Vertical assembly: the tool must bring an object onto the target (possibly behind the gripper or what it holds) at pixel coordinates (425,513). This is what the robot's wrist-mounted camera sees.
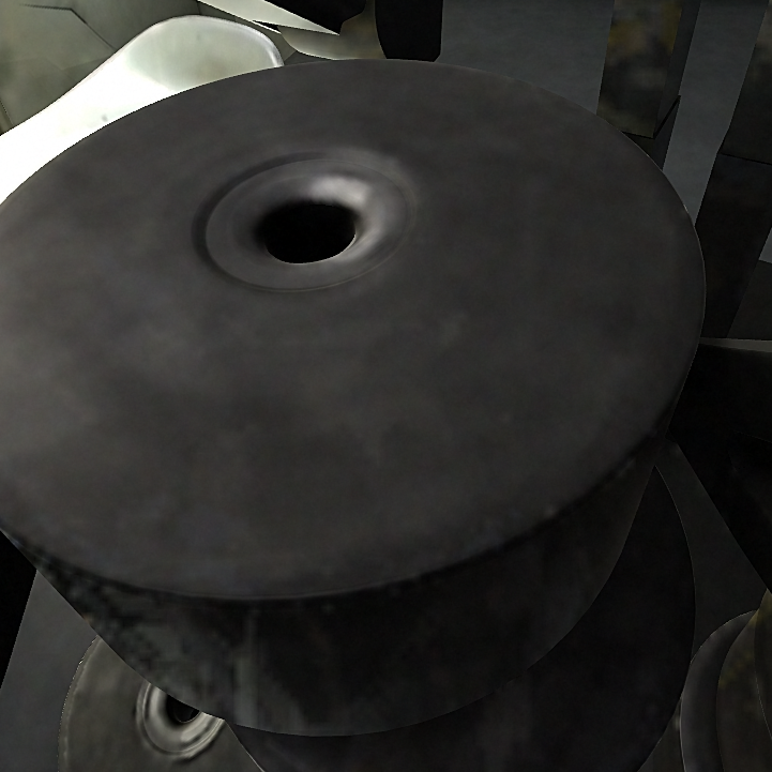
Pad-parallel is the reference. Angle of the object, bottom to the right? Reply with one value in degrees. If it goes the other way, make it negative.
-4
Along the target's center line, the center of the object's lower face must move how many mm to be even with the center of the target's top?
32.7 mm
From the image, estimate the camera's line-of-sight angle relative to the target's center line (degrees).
27
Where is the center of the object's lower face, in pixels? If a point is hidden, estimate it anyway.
(338, 391)
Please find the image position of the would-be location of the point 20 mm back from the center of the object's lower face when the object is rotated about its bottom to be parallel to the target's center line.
(324, 313)
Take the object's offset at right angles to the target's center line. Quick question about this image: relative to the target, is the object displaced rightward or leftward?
It's displaced leftward.
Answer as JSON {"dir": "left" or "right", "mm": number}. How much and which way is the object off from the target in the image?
{"dir": "left", "mm": 13.4}
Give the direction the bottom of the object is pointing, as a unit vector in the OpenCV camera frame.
[0.11, 0.77, 0.62]
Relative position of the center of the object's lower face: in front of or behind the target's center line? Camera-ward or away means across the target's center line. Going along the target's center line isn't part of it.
behind
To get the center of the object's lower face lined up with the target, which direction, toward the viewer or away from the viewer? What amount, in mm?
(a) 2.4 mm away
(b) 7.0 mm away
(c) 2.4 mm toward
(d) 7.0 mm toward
d
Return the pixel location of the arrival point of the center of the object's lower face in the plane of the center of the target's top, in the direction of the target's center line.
(355, 487)
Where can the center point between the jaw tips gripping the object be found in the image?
(342, 442)
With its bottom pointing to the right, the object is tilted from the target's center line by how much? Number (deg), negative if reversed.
0
